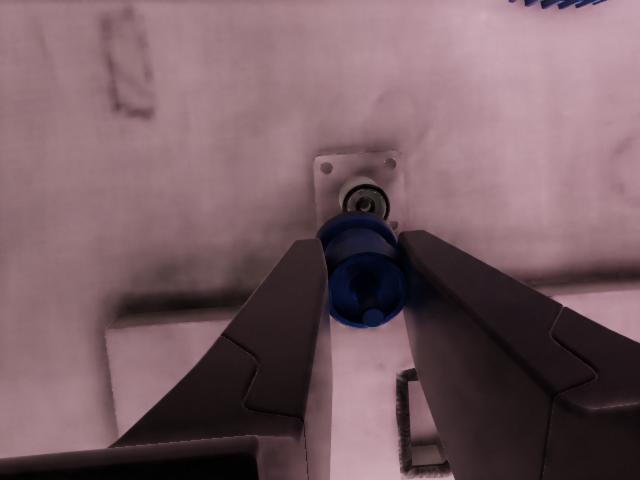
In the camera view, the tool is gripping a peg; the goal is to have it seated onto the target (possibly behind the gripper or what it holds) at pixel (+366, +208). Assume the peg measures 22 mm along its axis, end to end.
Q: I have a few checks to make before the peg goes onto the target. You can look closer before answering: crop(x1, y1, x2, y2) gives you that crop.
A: crop(260, 160, 460, 360)
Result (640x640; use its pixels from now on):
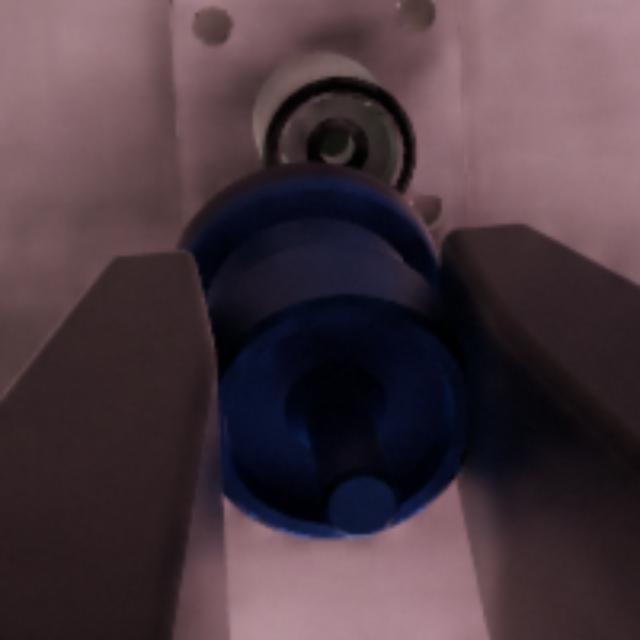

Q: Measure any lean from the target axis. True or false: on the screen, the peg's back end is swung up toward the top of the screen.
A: False

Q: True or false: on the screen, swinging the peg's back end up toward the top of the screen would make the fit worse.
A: False

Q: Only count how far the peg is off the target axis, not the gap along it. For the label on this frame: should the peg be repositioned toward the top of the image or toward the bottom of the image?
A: Top

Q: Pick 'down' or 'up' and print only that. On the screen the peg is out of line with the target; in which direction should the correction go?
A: up

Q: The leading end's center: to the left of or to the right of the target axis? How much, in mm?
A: 2 mm left

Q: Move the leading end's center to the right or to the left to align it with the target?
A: Right

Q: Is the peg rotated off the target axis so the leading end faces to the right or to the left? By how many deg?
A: 3.3 deg left

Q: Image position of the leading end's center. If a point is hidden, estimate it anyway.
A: (302, 283)

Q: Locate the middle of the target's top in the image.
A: (340, 154)

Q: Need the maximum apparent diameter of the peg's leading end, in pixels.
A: 273

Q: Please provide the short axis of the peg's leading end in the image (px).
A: 241

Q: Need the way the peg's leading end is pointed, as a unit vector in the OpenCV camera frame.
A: [-0.07, -0.43, 0.90]

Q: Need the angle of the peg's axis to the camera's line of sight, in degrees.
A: 27.2

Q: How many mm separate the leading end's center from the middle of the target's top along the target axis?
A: Hard to tell from nearly end-on: probably 2 to 16 mm. A side view would settle it.

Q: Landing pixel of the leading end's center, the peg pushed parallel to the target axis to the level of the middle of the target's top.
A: (295, 264)

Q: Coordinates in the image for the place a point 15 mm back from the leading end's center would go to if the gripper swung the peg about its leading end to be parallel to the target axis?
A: (323, 346)
